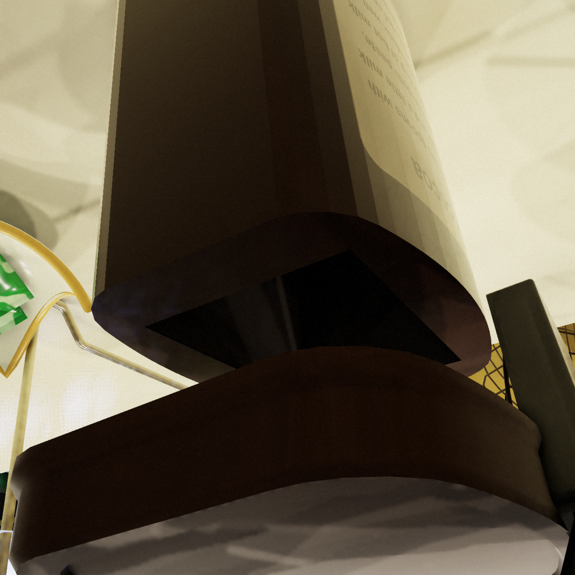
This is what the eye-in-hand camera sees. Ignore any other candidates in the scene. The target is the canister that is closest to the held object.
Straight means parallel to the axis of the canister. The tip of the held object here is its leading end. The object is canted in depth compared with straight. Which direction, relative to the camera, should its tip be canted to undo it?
Toward the camera

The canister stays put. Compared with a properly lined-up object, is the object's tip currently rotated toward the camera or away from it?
The tip is rotated 8° away from the camera.

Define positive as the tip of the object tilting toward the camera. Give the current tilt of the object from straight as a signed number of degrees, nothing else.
-8

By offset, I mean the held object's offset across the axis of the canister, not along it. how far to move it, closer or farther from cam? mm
farther, 10.9 mm

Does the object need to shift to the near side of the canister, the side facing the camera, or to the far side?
far
